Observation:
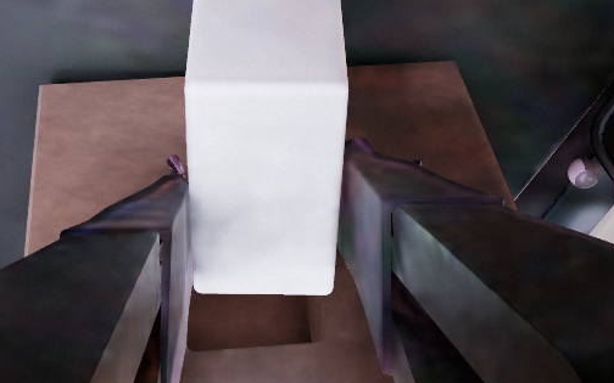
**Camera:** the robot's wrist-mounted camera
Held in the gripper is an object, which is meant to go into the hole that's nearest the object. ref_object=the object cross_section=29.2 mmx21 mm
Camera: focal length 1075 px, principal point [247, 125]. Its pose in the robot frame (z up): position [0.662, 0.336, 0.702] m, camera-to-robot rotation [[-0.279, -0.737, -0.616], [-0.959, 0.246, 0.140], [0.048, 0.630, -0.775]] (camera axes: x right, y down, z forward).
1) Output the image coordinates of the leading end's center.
[263, 223]
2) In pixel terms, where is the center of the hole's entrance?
[247, 270]
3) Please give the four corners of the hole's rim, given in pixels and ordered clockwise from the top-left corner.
[172, 209], [303, 200], [332, 341], [181, 352]
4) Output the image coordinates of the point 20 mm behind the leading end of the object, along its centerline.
[265, 119]
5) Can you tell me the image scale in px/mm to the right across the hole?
6.5
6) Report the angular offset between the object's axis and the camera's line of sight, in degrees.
45
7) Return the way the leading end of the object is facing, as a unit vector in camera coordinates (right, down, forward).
[0.00, 0.77, 0.63]
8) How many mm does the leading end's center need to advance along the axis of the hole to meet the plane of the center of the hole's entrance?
10.0 mm
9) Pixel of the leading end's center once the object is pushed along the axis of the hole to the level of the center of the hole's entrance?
[263, 269]
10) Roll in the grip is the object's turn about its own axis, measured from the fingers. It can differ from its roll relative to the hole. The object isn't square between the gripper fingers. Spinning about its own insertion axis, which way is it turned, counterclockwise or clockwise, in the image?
clockwise
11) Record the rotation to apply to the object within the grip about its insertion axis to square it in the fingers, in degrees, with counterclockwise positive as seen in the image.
+4°
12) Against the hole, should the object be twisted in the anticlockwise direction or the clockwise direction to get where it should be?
anticlockwise
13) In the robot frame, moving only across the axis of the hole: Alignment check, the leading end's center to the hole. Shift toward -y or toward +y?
+y
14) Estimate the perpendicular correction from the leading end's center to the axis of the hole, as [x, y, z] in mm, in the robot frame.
[0.7, 2.4, 0.1]
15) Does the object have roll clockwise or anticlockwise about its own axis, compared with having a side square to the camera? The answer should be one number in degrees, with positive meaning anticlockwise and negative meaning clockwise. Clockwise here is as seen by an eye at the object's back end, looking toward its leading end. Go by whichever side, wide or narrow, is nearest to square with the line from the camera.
0
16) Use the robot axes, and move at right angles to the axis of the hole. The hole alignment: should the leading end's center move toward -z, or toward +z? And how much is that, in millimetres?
0.1 mm +z
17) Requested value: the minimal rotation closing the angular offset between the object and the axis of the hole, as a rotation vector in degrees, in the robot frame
[0, 0, 0]
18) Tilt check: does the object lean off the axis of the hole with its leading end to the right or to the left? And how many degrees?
0°
